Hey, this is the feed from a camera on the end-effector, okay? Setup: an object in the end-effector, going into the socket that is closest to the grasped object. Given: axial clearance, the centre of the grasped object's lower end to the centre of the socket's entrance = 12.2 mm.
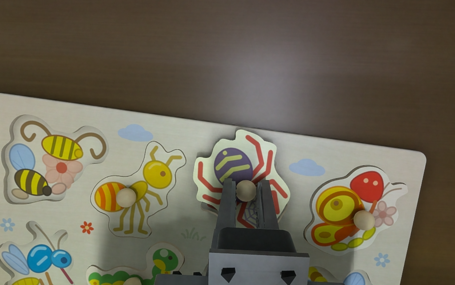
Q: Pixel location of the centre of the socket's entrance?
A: (243, 194)

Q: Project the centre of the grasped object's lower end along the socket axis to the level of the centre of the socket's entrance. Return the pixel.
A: (242, 177)

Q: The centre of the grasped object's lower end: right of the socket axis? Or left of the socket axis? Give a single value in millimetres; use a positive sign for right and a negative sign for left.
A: -1.0

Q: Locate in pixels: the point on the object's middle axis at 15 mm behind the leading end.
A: (243, 185)

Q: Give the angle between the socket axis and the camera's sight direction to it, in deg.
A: 16°

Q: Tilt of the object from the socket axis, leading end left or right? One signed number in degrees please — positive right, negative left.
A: -1

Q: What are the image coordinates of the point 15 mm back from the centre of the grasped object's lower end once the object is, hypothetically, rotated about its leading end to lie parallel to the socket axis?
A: (242, 188)

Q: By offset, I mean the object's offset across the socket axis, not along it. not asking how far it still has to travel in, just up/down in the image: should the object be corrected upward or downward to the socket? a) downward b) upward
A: a

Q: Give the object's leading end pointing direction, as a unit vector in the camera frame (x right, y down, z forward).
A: [0.01, 0.01, 1.00]

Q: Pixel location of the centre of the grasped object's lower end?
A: (242, 182)

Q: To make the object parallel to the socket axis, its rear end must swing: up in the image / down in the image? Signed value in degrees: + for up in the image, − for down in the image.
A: -7

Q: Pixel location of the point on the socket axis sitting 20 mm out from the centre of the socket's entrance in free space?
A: (244, 203)
